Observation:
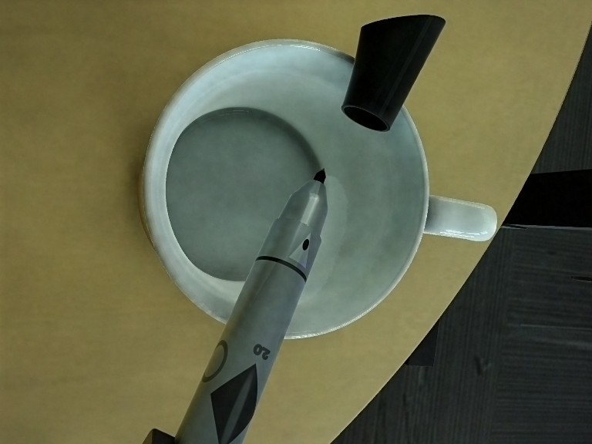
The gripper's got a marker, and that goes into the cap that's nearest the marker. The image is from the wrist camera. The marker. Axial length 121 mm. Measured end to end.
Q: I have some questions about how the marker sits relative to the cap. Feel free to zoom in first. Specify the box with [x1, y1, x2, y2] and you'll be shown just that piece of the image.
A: [230, 40, 430, 240]
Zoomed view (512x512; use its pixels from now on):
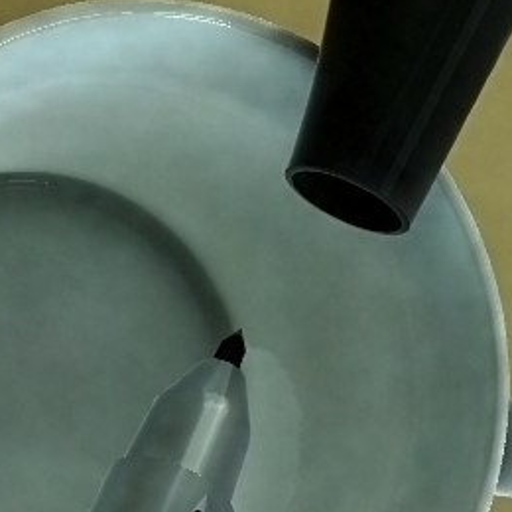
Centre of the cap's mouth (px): (346, 201)
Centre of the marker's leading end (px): (241, 328)
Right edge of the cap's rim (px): (400, 228)
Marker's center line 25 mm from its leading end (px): (167, 502)
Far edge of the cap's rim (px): (337, 217)
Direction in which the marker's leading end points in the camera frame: [0.35, -0.82, 0.46]
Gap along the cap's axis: 18.4 mm
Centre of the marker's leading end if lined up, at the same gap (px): (278, 339)
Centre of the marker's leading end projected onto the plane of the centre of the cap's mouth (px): (308, 193)
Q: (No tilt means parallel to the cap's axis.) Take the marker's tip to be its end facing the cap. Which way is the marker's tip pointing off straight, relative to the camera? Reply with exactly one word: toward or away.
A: away
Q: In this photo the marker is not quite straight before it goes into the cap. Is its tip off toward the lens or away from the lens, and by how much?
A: Away from the lens, 22°
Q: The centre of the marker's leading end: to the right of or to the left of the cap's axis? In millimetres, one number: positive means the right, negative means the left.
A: -4.5
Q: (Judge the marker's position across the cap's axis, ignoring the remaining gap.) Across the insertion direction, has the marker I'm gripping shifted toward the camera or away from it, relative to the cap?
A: It has shifted away from the camera.
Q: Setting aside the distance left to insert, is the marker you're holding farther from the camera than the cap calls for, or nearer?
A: Farther
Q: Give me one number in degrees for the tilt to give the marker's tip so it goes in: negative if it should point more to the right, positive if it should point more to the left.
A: -3°
